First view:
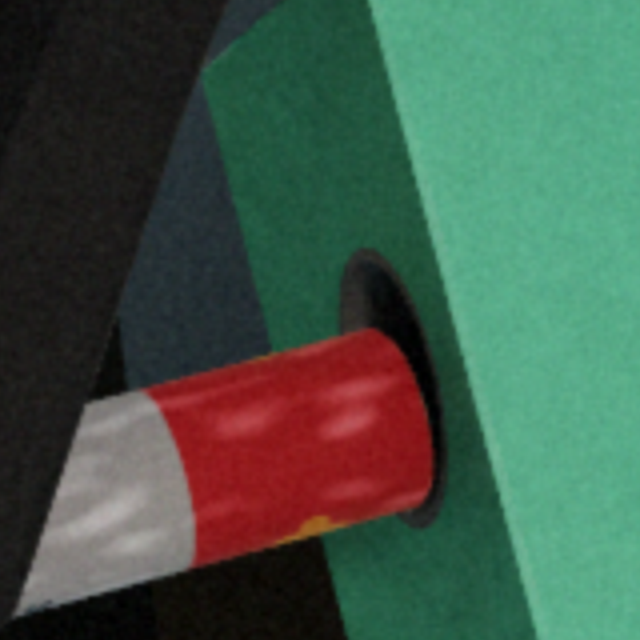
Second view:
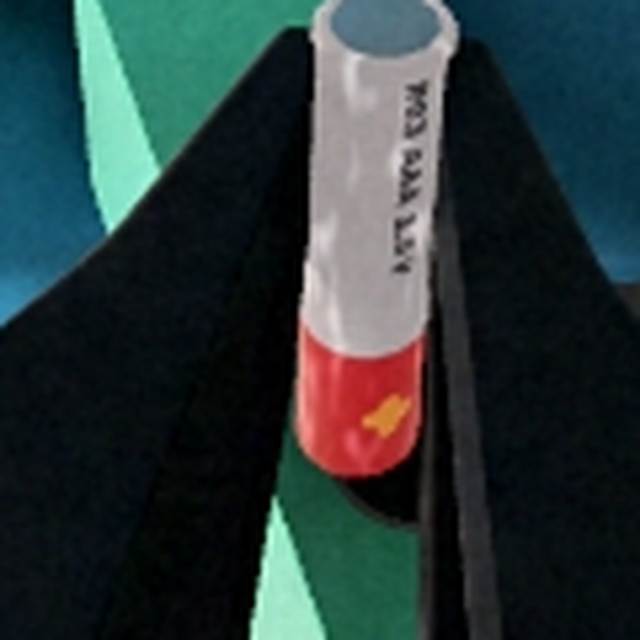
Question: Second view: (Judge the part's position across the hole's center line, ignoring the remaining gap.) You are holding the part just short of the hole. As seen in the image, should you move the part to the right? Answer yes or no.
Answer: Yes
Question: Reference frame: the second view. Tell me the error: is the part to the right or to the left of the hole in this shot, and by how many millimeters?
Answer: To the left, 5.4 millimeters
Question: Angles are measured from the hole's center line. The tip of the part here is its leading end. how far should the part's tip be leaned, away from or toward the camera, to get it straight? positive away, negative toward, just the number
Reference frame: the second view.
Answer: +3°
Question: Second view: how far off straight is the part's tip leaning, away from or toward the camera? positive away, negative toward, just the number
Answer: -3°
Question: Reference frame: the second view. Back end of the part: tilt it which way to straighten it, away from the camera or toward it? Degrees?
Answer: Toward the camera, 3°
